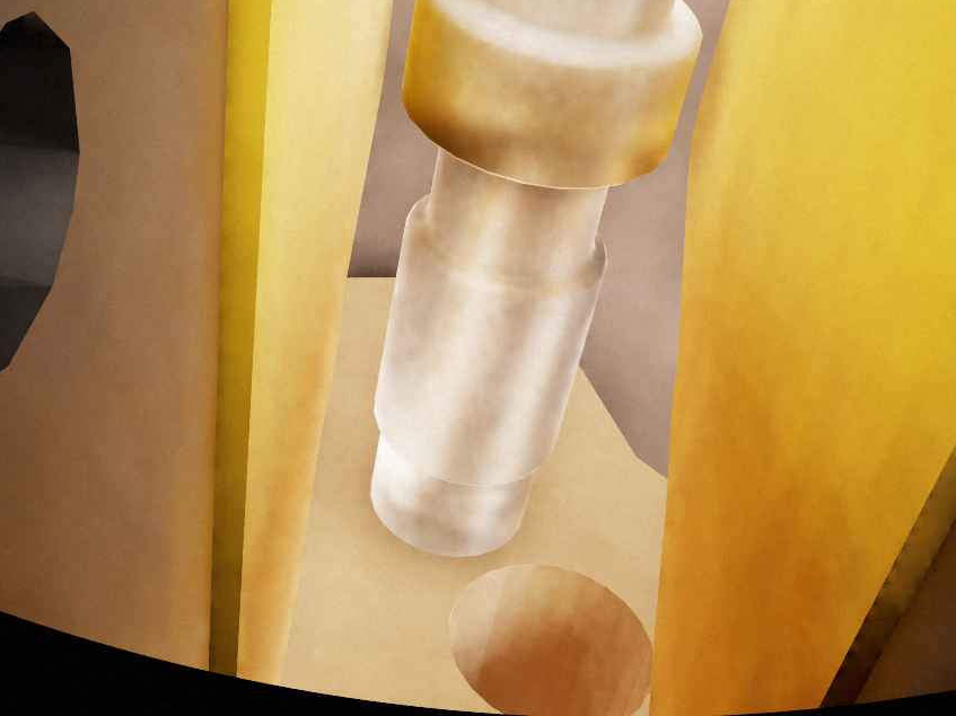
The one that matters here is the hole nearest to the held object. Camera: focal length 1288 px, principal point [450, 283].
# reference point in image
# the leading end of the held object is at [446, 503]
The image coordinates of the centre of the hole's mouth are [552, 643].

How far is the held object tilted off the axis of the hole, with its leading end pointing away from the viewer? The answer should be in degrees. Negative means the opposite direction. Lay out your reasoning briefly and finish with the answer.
Leading end at [446, 503]
30 mm back along its center line: [510, 231]
If it were straight, that would be at [509, 225]
The difference has a component of 6.1 px toward the viewer
At about 6.51 px/mm, that's 6.1 / 6.51 = 0.9 mm
Its rear end leans asin(0.9 / 30) = 2° that way, so its leading end points away from the viewer
=> 2

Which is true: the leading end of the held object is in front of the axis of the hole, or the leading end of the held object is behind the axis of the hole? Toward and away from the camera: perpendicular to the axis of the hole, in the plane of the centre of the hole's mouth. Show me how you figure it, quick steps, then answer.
Leading end at [446, 503], hole at [552, 643]
Gap along the axis ≈ 8.1 mm
Pushed straight in, it lands at [431, 565]
Its miss has a component of 40.4 px away from the viewer
Scale that way ≈ 8.03 px/mm
Offset = 40.4 / 8.03 = 5.0 mm
=> behind

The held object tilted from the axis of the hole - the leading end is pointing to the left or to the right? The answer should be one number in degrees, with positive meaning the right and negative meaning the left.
-1

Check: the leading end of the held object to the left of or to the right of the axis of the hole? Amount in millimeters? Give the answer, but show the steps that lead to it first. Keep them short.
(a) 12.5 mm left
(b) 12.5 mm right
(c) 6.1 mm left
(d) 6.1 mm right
Leading end at [446, 503], hole at [552, 643]
Gap along the axis ≈ 8.1 mm
Pushed straight in, it lands at [431, 565]
Its miss has a component of 136.2 px to the left
Scale that way ≈ 10.87 px/mm
Offset = 136.2 / 10.87 = 12.5 mm
=> a
